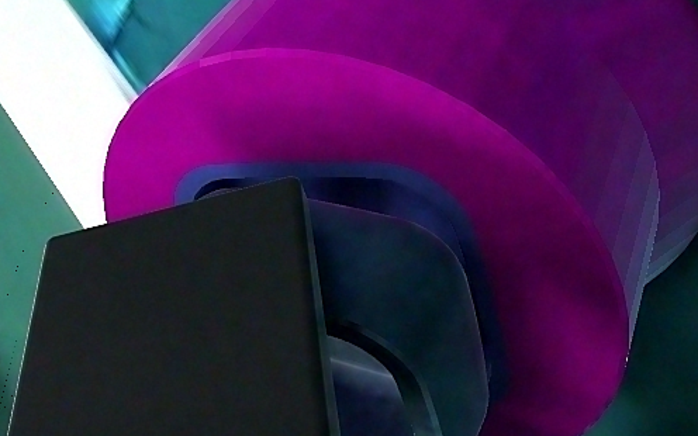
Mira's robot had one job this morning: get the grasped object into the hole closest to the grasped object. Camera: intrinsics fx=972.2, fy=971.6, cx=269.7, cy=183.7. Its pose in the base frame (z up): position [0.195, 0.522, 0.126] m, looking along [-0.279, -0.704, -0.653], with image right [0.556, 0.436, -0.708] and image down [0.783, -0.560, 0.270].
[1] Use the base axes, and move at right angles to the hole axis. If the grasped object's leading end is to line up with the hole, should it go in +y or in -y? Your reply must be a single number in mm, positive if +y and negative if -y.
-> -9
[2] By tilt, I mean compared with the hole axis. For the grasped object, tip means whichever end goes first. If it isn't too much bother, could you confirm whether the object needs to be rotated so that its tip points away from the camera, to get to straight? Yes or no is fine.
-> Yes
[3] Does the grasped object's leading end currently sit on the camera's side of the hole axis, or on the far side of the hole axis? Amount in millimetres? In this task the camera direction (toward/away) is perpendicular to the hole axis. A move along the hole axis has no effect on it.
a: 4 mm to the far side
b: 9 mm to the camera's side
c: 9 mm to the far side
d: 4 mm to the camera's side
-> b
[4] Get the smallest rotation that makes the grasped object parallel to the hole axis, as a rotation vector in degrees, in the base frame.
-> [-9, -2, 4]
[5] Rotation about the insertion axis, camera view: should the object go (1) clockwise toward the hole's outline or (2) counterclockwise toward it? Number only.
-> 2
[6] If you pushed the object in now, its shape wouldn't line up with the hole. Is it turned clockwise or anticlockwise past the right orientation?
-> It's turned clockwise past it.
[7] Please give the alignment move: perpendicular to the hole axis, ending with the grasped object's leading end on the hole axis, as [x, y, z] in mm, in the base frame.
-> [0.7, -9.4, -0.6]
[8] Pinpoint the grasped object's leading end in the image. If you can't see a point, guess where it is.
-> (356, 278)
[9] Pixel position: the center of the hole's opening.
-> (337, 292)
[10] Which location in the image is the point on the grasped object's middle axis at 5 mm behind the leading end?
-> (336, 314)
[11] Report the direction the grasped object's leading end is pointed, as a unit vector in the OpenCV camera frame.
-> [0.46, -0.70, 0.55]
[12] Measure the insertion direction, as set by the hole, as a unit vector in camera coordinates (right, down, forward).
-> [0.42, -0.59, 0.69]
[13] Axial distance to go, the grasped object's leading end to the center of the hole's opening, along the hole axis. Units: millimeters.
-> 5 mm
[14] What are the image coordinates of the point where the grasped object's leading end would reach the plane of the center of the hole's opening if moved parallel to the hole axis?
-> (371, 248)
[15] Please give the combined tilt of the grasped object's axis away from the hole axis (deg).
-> 10°
